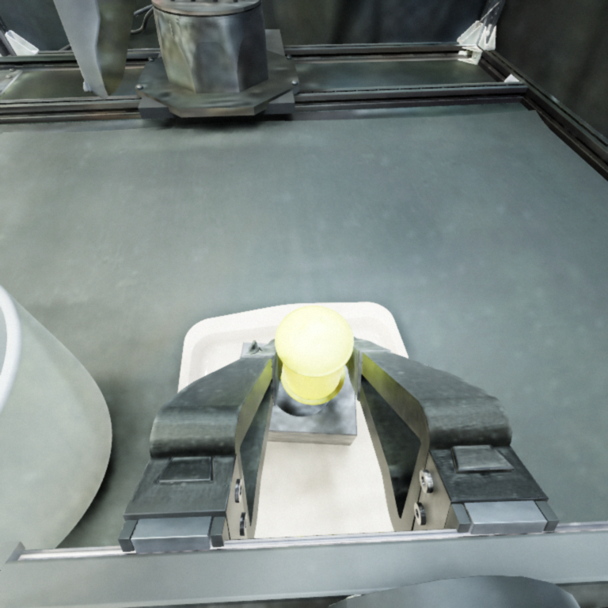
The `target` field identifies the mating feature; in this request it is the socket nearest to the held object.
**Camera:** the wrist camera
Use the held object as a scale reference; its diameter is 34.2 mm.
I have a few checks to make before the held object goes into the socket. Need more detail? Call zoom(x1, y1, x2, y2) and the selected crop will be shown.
zoom(210, 270, 390, 450)
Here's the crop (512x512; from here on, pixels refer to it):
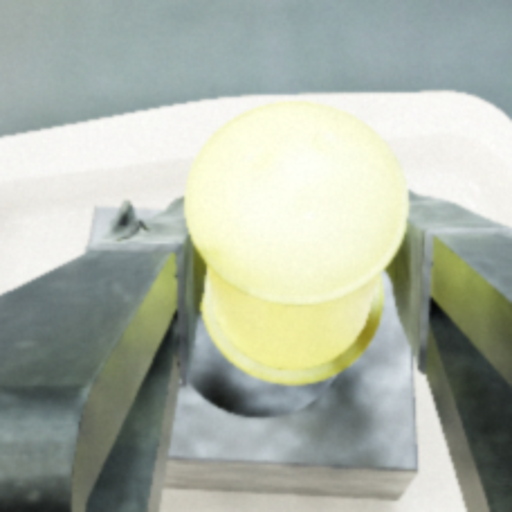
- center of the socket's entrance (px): (260, 327)
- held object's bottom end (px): (291, 292)
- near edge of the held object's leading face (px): (286, 385)
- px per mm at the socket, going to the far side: 4.9
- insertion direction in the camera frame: [-0.02, 0.57, 0.82]
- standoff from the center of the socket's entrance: 14 mm
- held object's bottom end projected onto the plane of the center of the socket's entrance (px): (288, 320)
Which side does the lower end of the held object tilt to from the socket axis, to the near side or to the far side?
far side
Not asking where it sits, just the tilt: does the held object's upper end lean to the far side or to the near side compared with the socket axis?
near side
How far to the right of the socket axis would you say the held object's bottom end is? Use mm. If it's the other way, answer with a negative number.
6
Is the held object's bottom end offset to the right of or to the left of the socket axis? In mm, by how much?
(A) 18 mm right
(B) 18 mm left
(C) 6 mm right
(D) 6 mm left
C
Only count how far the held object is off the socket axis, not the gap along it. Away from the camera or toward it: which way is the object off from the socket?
away
